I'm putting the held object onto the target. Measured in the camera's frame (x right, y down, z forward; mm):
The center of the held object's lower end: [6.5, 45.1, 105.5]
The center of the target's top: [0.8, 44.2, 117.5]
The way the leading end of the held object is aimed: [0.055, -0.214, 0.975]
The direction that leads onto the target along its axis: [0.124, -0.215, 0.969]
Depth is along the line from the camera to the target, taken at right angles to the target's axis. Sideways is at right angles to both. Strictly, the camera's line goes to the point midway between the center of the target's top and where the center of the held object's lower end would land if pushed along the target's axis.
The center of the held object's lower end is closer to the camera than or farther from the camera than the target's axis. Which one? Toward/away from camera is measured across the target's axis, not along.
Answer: closer
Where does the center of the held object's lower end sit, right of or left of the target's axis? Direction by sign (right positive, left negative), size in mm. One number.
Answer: 6.8
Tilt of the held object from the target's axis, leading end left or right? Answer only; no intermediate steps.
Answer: left
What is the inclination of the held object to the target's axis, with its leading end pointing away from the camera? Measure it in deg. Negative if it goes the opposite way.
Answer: 1
